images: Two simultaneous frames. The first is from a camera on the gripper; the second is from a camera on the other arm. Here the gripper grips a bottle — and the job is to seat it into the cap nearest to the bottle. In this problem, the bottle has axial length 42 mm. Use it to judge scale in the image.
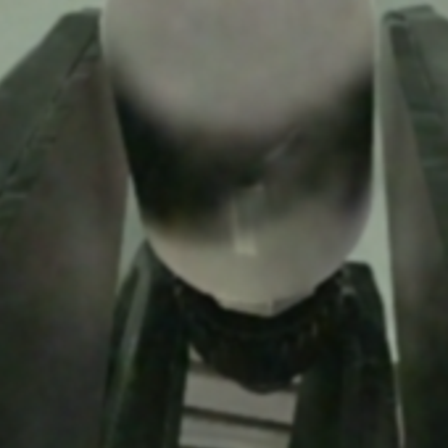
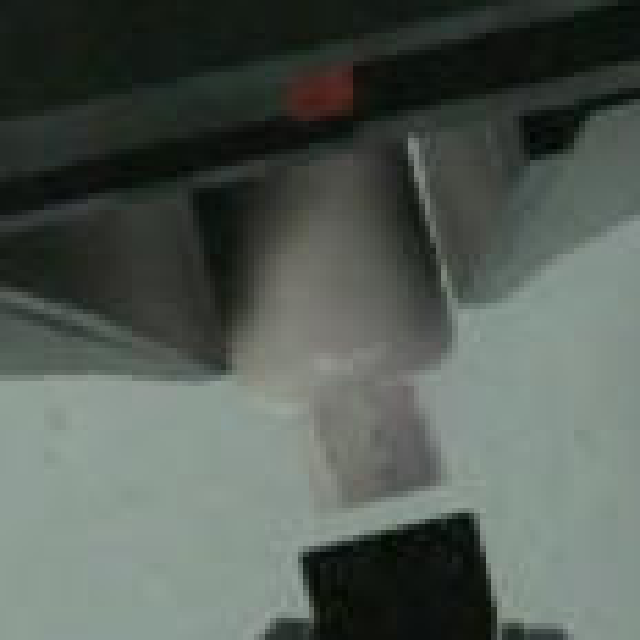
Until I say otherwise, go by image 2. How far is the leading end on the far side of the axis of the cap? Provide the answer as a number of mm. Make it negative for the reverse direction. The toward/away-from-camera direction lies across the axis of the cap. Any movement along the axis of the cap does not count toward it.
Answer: -0.4
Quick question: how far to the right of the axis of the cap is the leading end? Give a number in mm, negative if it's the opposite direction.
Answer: +0.4
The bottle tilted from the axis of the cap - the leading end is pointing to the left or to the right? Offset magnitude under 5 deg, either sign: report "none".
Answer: none
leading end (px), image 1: (261, 256)
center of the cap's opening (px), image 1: (257, 264)
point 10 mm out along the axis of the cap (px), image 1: (254, 215)
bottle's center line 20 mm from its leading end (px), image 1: (251, 149)
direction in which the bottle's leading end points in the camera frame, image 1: [0.03, 0.58, 0.81]
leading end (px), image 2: (383, 499)
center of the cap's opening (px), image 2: (386, 530)
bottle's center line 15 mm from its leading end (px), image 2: (341, 334)
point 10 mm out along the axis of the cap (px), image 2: (359, 419)
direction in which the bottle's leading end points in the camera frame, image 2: [0.25, 0.96, -0.09]
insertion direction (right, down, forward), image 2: [0.24, 0.97, -0.09]
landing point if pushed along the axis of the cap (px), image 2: (390, 529)
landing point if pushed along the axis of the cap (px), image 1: (262, 268)
